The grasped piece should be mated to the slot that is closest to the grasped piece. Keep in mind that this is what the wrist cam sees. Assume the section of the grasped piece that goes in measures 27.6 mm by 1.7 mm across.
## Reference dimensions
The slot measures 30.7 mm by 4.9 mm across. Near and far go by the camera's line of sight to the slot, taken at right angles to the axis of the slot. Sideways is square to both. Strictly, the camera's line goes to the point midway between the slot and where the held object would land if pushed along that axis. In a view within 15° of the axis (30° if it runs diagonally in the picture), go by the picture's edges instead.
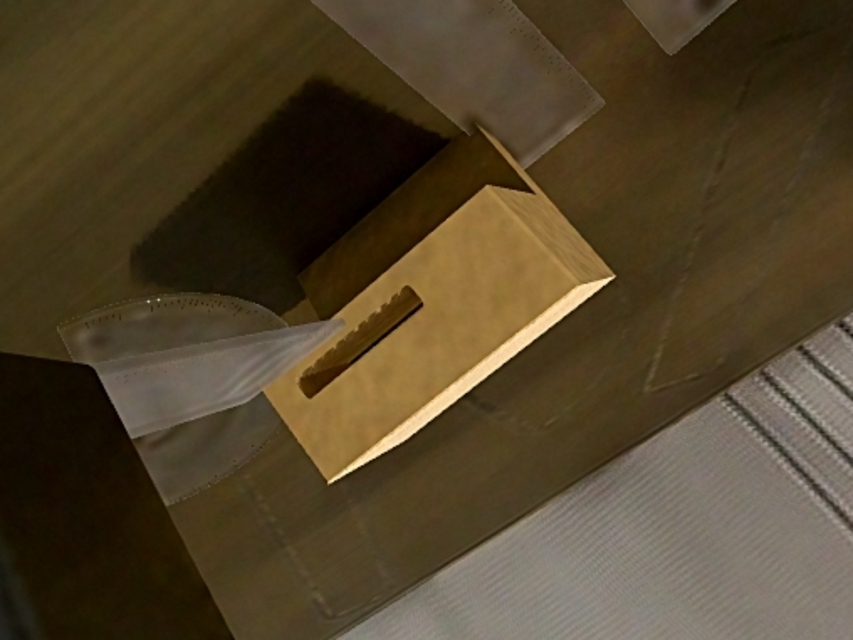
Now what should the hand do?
Turn the grasped piece 3 deg counterclockwise, as seen from its back end. Move the grasped piece 11 mm toward the camera. Then guide it straight in.
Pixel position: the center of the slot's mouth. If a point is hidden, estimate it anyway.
x=357, y=343
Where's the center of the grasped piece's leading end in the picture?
x=294, y=360
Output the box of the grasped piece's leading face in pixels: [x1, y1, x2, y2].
[243, 317, 347, 401]
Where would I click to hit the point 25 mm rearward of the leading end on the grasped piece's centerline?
x=237, y=375
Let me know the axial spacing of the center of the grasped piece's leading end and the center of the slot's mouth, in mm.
5
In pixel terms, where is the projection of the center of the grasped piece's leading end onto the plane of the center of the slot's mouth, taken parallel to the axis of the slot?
x=304, y=358
